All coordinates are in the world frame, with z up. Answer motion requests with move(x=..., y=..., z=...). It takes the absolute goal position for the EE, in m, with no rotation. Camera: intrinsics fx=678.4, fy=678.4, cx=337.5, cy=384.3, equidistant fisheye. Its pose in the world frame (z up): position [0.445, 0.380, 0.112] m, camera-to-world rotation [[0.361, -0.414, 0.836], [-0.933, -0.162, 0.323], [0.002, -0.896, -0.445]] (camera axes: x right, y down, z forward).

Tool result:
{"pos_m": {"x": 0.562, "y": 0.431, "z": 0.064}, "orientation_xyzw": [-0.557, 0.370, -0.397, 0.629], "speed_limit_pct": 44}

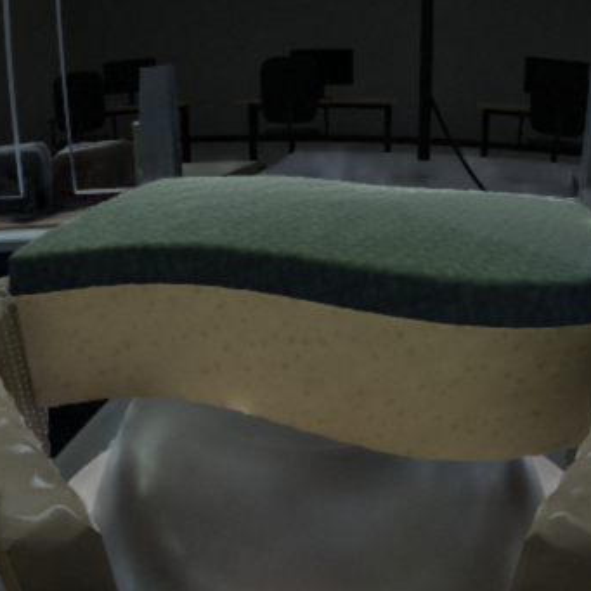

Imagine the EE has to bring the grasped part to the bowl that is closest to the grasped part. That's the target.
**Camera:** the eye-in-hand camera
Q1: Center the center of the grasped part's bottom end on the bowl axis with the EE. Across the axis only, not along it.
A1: move(x=0.567, y=0.433, z=0.064)
